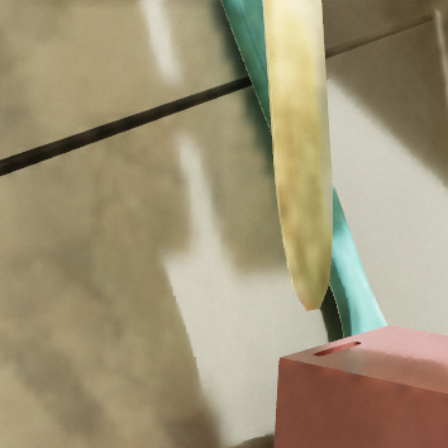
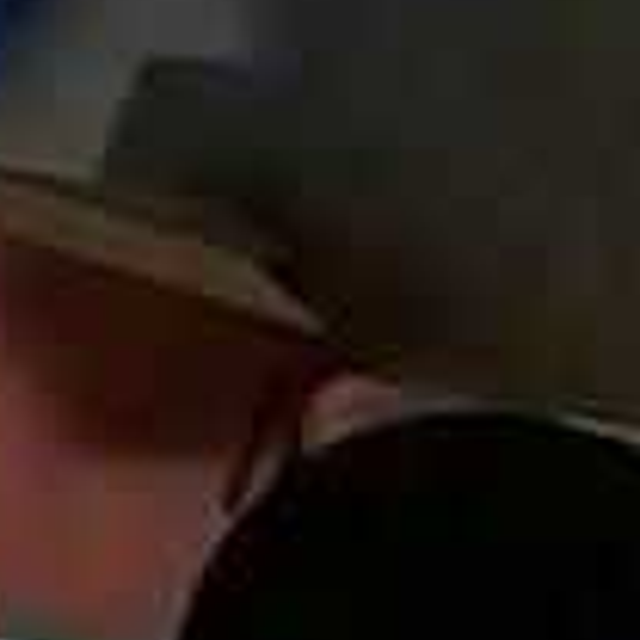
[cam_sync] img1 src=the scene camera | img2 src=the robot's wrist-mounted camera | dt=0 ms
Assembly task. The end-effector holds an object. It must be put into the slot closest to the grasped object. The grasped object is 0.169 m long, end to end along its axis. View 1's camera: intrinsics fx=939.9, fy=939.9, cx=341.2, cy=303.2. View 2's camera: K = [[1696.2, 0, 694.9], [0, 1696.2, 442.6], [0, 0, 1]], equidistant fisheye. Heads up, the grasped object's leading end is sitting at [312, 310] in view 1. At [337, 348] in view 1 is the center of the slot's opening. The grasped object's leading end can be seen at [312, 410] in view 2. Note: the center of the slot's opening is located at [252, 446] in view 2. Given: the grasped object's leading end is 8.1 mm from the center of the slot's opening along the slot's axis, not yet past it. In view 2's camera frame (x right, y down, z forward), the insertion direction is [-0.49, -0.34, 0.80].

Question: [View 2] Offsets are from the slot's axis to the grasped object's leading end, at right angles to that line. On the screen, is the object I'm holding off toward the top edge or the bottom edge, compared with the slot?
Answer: top
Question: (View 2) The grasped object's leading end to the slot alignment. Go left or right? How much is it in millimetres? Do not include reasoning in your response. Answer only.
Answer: 5 mm left
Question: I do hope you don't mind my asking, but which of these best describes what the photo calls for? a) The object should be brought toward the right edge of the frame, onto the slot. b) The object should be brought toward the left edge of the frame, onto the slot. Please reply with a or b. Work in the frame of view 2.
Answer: b
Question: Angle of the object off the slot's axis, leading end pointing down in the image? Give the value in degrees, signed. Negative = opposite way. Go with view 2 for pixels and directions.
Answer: -7
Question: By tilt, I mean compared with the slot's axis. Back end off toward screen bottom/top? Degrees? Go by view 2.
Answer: Toward screen bottom, 7°
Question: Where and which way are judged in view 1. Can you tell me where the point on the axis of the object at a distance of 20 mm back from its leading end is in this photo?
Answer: [306, 197]
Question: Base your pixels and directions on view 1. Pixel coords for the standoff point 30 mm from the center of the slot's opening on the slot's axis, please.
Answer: [348, 186]
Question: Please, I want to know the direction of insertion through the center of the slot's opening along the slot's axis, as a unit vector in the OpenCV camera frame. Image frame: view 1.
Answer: [-0.07, 0.98, 0.18]
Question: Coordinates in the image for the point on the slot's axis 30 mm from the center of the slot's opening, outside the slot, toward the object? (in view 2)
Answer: [343, 562]
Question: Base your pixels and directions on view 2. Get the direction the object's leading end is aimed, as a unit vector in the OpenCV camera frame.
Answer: [-0.60, -0.42, 0.68]
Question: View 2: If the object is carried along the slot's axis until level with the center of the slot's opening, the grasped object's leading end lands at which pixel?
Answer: [289, 384]
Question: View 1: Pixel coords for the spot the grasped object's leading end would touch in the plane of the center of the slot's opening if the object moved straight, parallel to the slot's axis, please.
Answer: [309, 353]
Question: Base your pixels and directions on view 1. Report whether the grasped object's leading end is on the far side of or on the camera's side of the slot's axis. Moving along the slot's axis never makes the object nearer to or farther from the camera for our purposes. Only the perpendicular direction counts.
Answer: Camera's side
